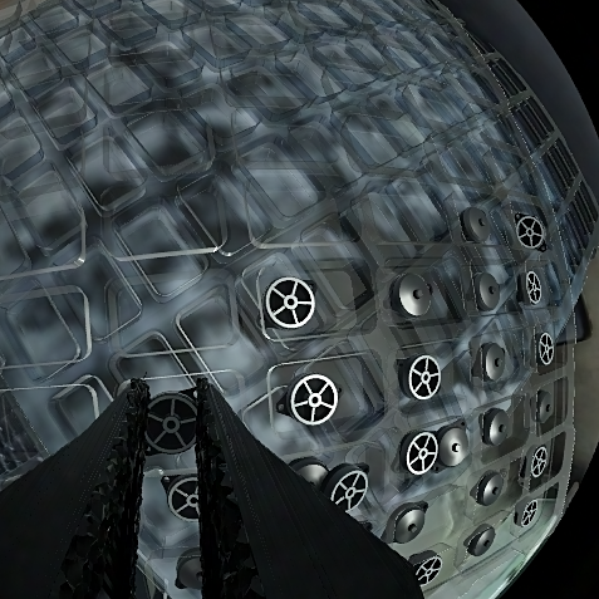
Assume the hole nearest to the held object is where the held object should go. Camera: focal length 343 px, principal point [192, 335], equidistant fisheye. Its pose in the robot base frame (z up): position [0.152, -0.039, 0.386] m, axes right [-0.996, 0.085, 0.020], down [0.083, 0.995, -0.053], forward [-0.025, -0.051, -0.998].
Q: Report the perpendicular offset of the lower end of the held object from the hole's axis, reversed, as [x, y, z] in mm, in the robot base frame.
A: [-3.7, -0.9, 0.0]

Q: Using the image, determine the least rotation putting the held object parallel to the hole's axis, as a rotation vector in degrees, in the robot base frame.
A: [-2, 0, 0]

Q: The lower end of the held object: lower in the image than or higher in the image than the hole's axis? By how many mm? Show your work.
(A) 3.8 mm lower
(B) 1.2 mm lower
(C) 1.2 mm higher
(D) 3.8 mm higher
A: Leading end at [172, 420], hole at [183, 415]
Gap along the axis ≈ 2.9 mm
Pushed straight in, it lands at [172, 419]
Its miss has a component of 3.6 px down in the image
Scale that way ≈ 3.06 px/mm
Offset = 3.6 / 3.06 = 1.2 mm
So: B

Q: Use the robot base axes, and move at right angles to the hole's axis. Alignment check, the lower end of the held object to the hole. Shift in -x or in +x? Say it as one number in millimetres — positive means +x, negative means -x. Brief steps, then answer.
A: Move right ≈ 3.6 mm, along [-1.00, 0.08, 0.00]
Move down in the image ≈ -1.2 mm, along [0.08, 1.00, 0.00]
x: 3.6 × -1.0 + -1.2 × 0.08 = -3.7 mm
So: -3.7

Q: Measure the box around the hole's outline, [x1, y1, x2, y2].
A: [113, 367, 252, 460]

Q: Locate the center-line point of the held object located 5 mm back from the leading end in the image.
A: [171, 423]

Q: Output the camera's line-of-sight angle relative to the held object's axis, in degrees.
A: 10 degrees

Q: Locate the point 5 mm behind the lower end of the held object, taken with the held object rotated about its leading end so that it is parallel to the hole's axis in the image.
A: [171, 424]

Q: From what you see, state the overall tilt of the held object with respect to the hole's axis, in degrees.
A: 2 degrees
